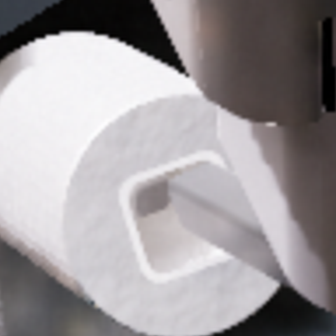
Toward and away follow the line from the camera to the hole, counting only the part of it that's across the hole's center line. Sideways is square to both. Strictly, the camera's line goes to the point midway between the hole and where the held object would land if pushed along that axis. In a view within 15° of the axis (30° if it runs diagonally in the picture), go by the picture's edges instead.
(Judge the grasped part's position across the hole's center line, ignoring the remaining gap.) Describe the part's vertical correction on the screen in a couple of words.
Move it down
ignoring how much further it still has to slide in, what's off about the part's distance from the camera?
it's too close
